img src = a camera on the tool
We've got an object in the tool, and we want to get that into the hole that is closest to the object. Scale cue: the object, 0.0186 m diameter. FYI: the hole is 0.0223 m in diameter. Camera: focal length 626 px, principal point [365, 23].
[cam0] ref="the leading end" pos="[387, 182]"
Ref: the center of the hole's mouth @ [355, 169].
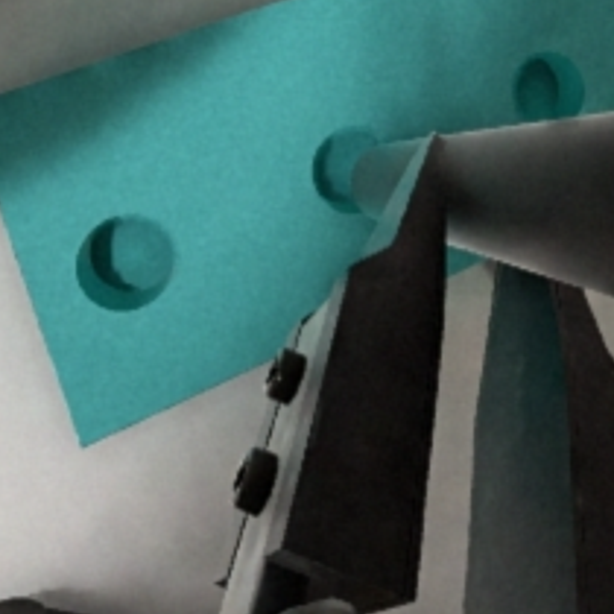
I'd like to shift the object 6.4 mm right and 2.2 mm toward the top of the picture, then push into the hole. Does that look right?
Not yet. That move goes the wrong way. Tilt the object's rear end 7° toward the bottom of the picture, pivoting on its leading end. Shift the object 6.4 mm left and 2.2 mm toward the top of the picture. Then guide it straight in.
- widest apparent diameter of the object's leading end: 79 px
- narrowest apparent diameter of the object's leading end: 73 px
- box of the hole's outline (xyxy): [311, 125, 397, 214]
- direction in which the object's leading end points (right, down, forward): [-0.23, 0.22, 0.95]
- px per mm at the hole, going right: 3.8
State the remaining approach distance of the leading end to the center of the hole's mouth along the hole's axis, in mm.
Hard to tell from nearly end-on: about 0 to 14 mm. A side view would settle it.
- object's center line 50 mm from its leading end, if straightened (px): [460, 228]
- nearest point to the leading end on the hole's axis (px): [362, 174]
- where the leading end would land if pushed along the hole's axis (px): [379, 177]
